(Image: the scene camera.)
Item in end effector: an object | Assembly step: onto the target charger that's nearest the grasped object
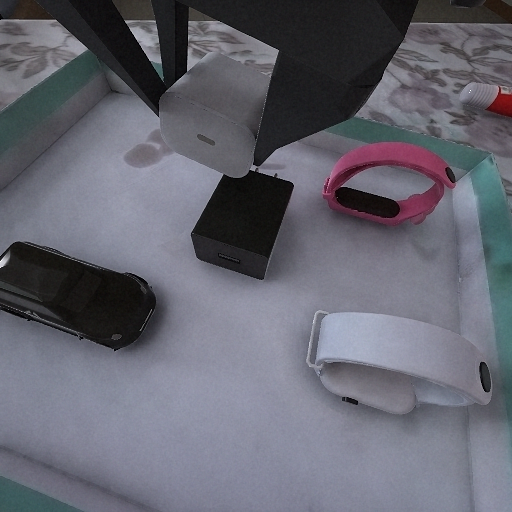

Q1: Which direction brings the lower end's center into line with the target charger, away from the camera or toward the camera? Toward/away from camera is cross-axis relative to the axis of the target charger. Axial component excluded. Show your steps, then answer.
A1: Lower end at (220, 140), target charger at (246, 205)
Gap along the axis ≈ 17.0 mm
Pushed straight on, it lands at (221, 166)
Its miss has a component of 38.4 px away from the camera
Scale that way ≈ 1.36 px/mm
Offset = 38.4 / 1.36 = 28.2 mm
Answer: toward
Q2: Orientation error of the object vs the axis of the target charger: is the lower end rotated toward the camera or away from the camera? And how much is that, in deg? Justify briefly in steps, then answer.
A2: If it were straight, the object would be seen about 53° from end-on
It's seen about 53° from end-on
Its top leans 53 - 53 = 0°
Answer: 0 degrees
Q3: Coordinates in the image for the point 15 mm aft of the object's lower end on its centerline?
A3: (224, 113)
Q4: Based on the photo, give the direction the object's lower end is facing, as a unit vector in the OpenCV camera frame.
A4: [-0.26, 0.47, 0.84]
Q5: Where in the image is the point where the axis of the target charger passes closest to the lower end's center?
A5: (247, 181)
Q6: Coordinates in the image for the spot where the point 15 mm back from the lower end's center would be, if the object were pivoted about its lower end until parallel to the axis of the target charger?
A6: (218, 112)
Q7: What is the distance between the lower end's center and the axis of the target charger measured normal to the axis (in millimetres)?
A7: 31.2
